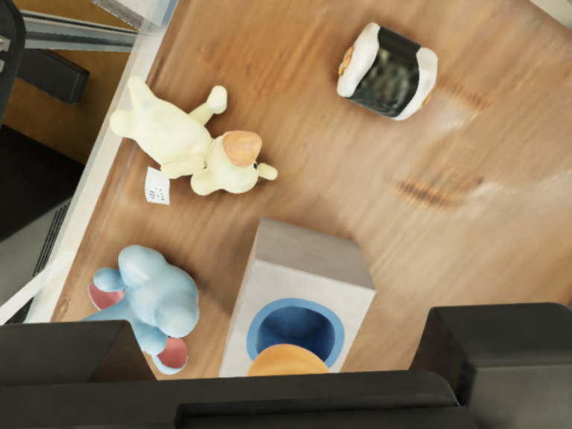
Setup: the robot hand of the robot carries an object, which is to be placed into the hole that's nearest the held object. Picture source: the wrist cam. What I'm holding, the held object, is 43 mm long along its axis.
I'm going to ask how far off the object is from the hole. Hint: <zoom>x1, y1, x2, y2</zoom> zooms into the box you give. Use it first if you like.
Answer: <zoom>210, 249, 390, 429</zoom>
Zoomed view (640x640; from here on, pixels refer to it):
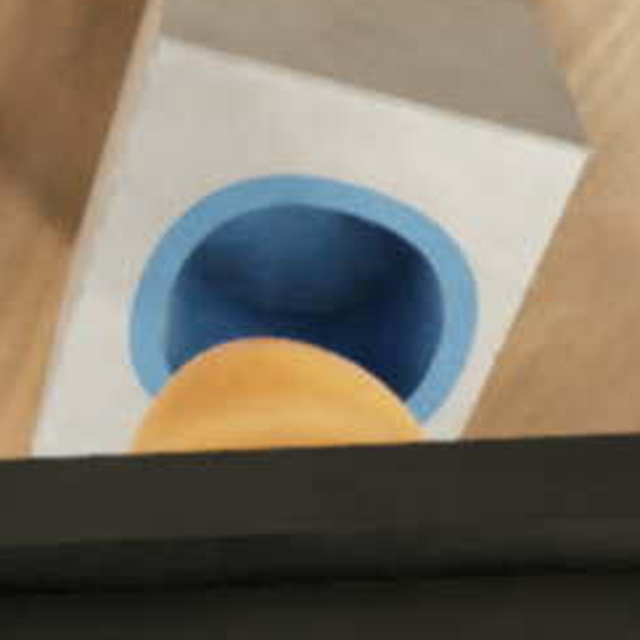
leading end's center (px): (274, 478)
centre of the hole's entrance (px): (302, 325)
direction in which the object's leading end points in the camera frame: [0.00, -0.16, 0.99]
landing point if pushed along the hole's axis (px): (274, 323)

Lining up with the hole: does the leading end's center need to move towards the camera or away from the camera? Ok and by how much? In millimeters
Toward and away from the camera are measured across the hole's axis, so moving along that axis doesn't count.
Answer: 0 mm

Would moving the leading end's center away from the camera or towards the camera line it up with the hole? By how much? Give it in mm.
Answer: 0 mm

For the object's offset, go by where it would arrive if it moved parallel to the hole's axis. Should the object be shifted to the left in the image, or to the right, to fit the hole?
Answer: It should be shifted to the right.

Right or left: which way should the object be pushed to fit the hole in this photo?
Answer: It should be pushed to the right.

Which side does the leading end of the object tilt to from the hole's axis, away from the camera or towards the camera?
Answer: away

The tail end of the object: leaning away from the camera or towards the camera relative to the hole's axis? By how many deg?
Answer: towards, 13°
